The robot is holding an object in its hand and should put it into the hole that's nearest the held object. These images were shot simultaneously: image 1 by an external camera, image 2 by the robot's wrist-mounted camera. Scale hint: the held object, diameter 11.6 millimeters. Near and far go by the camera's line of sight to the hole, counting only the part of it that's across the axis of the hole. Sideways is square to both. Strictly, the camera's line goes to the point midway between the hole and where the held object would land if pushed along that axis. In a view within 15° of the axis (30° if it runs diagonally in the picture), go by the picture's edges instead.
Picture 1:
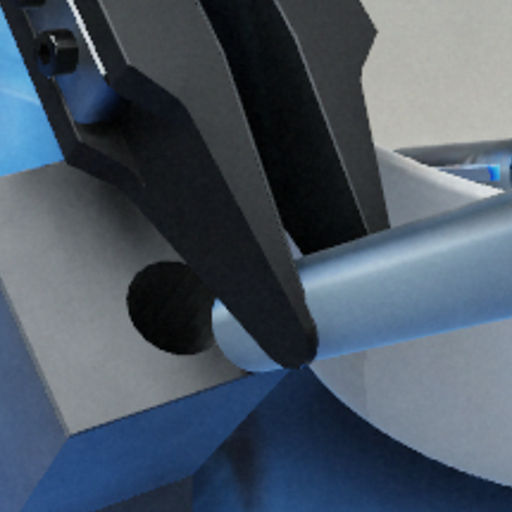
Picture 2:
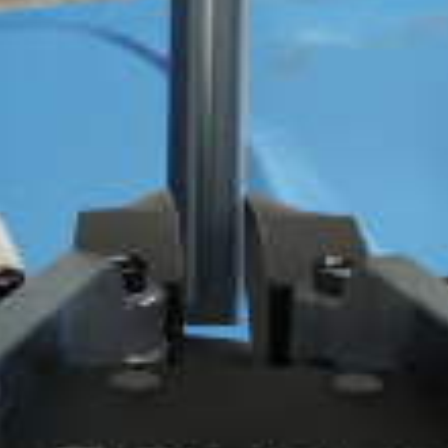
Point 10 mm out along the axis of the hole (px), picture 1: [203, 269]
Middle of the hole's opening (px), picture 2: [248, 369]
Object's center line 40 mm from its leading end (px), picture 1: [486, 260]

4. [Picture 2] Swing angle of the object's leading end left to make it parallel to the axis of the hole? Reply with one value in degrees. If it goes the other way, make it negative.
8

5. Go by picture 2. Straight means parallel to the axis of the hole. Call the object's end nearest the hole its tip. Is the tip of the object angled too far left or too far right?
Too far right
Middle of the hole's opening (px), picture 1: [177, 307]

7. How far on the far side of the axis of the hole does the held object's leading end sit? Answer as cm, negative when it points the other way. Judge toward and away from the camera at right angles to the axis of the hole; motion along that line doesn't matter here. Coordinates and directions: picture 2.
0.51
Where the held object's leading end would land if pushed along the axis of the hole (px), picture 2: [201, 347]
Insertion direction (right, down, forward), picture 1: [-0.19, 0.51, 0.84]
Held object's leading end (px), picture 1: [253, 323]

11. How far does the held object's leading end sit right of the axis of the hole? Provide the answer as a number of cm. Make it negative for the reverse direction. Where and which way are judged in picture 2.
-0.72

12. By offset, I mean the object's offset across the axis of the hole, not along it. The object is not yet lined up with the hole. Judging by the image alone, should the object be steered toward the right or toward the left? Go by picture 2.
Toward the right
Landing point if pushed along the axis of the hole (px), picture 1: [243, 336]
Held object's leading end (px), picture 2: [204, 323]
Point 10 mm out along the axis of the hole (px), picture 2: [259, 302]

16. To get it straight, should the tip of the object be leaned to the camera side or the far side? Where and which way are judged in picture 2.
Lean it 18° to the far side.

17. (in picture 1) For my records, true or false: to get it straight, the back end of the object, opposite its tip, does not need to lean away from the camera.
False

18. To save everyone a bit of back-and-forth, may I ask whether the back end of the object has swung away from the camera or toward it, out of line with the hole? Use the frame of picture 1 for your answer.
Toward
